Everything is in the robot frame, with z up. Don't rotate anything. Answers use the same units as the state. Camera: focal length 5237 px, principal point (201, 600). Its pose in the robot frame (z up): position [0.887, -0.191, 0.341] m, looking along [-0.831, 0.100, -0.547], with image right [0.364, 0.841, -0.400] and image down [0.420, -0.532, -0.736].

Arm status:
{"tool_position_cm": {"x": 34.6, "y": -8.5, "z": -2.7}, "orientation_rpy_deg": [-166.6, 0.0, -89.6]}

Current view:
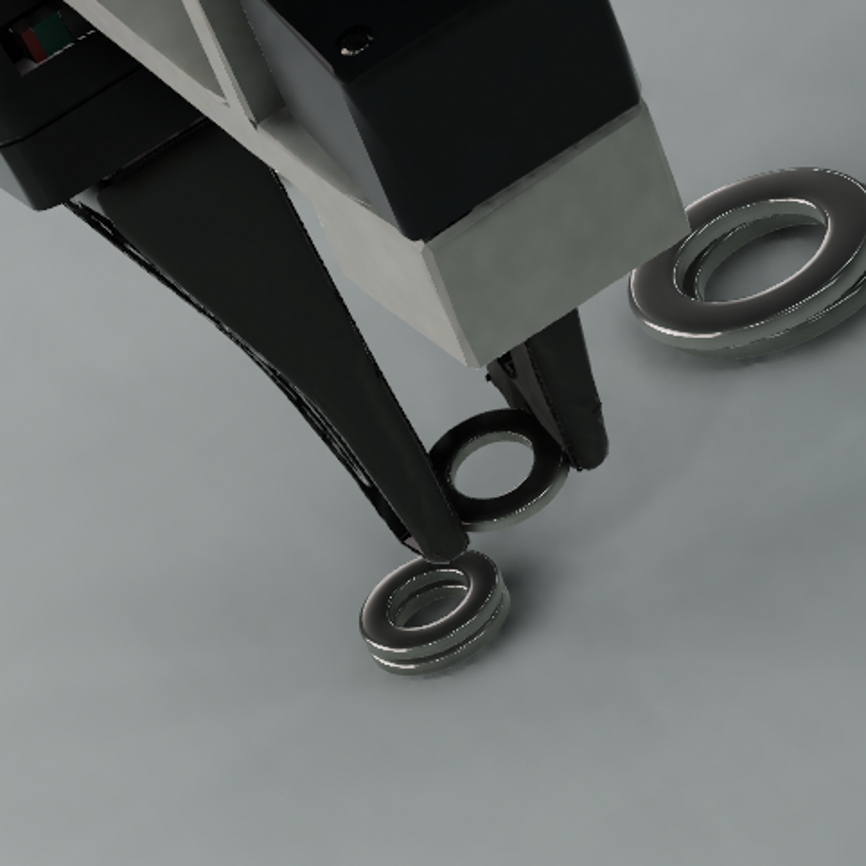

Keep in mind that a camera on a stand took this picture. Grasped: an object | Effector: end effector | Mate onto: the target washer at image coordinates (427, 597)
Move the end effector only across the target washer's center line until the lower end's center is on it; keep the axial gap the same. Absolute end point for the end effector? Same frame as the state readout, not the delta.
{"x": 33.7, "y": -9.9, "z": -2.7}
